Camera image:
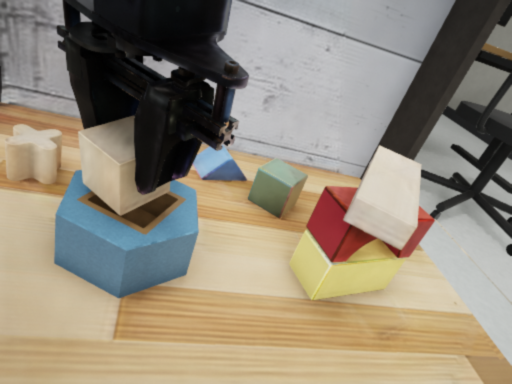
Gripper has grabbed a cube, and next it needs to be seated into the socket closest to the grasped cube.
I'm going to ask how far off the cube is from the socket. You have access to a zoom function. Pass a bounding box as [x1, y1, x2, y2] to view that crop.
[0, 130, 220, 350]
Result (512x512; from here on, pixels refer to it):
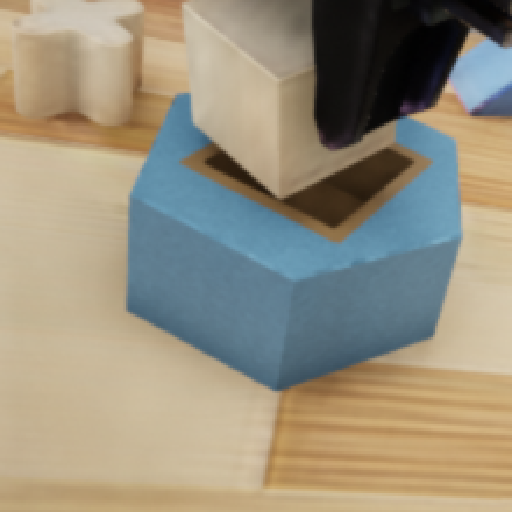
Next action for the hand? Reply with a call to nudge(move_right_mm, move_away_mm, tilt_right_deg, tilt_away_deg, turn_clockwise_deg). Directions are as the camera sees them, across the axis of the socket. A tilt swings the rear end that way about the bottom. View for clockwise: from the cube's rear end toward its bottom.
nudge(4.7, -2.7, 6, 6, -17)
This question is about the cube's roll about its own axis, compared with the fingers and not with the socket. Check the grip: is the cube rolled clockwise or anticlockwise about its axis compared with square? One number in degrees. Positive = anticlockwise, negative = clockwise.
-1
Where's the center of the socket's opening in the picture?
(315, 161)
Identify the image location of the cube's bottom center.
(296, 134)
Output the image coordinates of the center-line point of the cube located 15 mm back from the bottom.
(296, 78)
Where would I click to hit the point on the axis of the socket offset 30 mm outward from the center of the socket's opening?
(335, 40)
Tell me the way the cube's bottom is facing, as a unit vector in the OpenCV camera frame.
[-0.22, 0.76, 0.62]
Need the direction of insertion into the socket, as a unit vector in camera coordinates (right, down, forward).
[-0.30, 0.81, 0.50]
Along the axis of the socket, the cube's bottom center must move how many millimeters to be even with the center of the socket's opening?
4.6 mm
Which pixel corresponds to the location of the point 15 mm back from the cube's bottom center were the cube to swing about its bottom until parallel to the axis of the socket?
(305, 74)
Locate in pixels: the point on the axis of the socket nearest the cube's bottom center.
(318, 144)
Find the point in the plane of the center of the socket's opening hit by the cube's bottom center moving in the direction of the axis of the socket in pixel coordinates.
(294, 151)
